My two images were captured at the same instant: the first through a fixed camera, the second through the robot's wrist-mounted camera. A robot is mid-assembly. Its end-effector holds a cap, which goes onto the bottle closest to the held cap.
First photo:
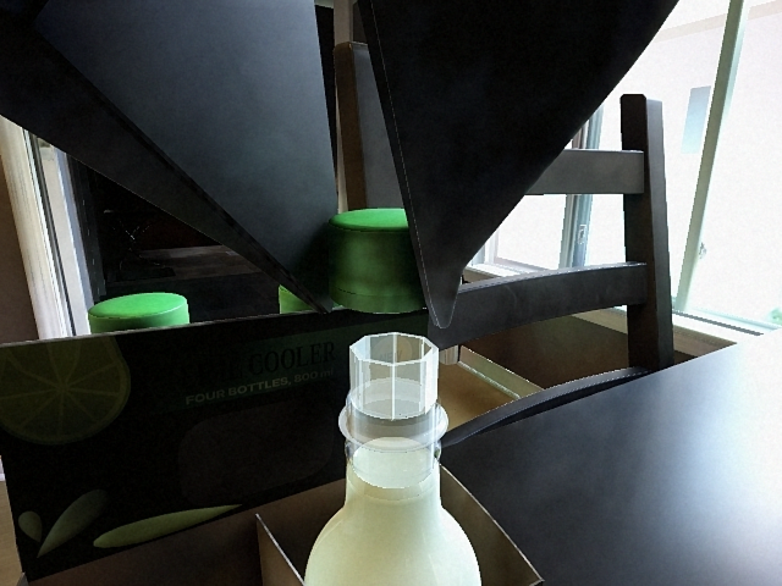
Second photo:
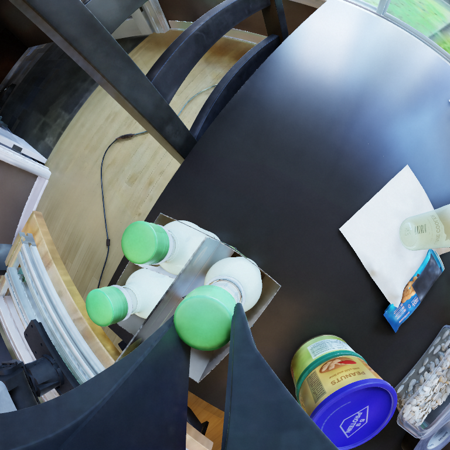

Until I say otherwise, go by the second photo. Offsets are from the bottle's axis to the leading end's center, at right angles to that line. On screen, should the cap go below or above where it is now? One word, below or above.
above
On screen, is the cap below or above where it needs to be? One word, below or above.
below
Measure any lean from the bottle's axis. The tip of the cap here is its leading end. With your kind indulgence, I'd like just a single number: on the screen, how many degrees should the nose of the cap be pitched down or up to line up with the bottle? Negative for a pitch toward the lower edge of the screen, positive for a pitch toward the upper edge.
-5°
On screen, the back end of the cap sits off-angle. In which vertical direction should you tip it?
Up
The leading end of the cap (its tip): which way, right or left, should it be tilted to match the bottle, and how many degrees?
Right, 2°
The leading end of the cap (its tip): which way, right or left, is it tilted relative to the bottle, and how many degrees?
Left, 2°
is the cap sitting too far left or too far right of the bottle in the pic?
too far left
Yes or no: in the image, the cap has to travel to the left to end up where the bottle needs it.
No
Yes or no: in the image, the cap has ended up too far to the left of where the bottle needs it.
Yes
